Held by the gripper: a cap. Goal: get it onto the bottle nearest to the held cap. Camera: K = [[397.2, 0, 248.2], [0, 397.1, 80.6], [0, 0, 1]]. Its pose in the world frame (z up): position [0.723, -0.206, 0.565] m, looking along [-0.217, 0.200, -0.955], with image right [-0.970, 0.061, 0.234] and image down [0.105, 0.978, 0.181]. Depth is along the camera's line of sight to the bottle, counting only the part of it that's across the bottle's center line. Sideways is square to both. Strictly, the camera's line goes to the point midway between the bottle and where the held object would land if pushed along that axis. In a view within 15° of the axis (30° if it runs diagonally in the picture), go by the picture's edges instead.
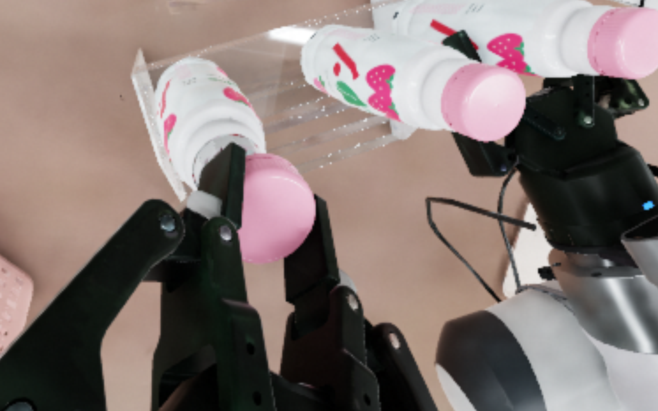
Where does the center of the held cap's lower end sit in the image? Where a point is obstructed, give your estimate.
x=257, y=198
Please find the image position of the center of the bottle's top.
x=234, y=180
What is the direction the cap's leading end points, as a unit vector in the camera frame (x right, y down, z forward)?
[-0.23, -0.22, 0.95]
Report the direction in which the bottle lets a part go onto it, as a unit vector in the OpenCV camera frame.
[-0.23, -0.18, 0.96]
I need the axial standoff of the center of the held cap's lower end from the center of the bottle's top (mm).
17.8
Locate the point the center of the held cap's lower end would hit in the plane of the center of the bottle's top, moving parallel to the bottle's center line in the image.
x=247, y=180
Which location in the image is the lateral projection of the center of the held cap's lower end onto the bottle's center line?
x=242, y=198
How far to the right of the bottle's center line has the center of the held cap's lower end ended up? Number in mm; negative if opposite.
5.2
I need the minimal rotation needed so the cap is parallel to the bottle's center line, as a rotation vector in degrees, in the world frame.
[2, 0, 0]
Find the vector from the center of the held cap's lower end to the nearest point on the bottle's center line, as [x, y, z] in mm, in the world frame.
[6.1, -1.3, 0.0]
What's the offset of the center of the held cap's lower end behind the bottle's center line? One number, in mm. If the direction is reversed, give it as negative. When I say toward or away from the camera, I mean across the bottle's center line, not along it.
3.4
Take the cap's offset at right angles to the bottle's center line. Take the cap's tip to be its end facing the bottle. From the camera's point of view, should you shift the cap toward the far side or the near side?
The near side
